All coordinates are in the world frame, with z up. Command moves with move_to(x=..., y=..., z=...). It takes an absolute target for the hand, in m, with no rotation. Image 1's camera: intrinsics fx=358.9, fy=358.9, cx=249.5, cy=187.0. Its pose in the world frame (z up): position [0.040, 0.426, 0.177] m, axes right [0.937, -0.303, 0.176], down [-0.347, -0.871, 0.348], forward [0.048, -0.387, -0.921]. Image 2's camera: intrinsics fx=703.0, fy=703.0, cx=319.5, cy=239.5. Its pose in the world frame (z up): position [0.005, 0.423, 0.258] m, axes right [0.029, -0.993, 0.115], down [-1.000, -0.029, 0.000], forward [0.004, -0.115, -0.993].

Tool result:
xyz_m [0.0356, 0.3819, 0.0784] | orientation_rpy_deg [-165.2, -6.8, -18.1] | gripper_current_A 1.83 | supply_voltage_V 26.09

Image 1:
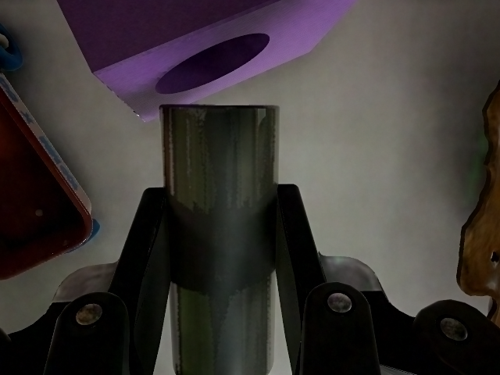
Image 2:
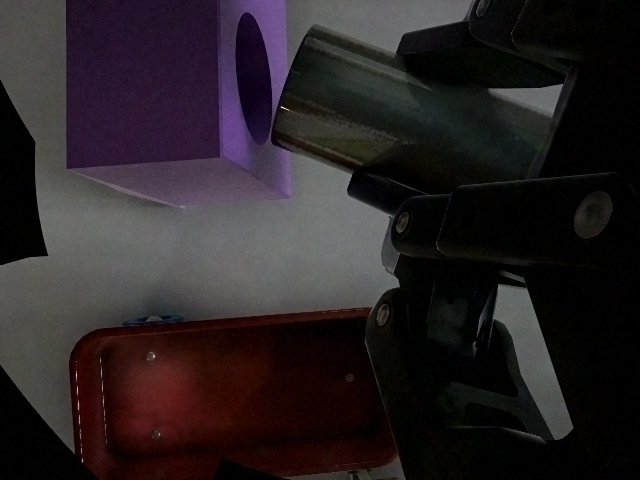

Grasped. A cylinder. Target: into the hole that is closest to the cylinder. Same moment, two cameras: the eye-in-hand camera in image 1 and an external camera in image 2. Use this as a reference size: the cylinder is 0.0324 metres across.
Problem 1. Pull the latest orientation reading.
[-165.2, -6.8, -18.1]

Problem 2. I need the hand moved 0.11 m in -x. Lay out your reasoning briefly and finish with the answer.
Now at [0.0356, 0.3819, 0.0784]
Move by [-0.1100, 0.0000, 0.0000]
x: 0.0356 - 0.1100 = -0.0744
y: 0.3819 + 0.0000 = 0.3819
z: 0.0784 + 0.0000 = 0.0784
Answer: move_to(x=-0.0744, y=0.3819, z=0.0784)
